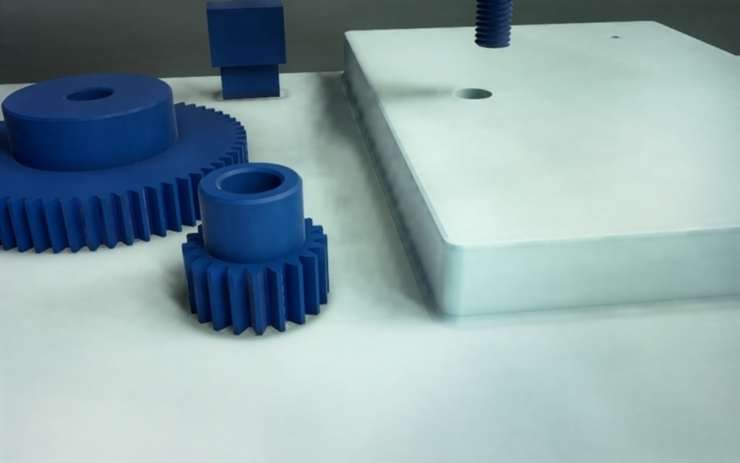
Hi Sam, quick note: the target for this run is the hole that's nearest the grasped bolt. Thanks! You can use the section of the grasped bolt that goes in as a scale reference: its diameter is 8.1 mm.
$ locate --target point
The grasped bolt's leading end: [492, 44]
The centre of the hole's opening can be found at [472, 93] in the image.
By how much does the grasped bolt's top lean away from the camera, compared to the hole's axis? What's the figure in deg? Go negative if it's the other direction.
-1
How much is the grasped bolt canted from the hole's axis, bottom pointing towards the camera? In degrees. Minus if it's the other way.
-1
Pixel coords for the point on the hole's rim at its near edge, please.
[471, 98]
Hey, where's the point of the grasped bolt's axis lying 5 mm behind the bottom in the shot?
[493, 21]
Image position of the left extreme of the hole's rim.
[452, 92]
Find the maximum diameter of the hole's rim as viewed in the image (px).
39
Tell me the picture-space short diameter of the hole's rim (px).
11
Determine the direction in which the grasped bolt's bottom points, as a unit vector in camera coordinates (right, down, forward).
[0.01, 0.89, 0.46]
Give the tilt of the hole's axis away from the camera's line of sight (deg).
74
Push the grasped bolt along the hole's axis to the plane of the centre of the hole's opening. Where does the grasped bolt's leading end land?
[488, 93]
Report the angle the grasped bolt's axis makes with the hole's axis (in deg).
1
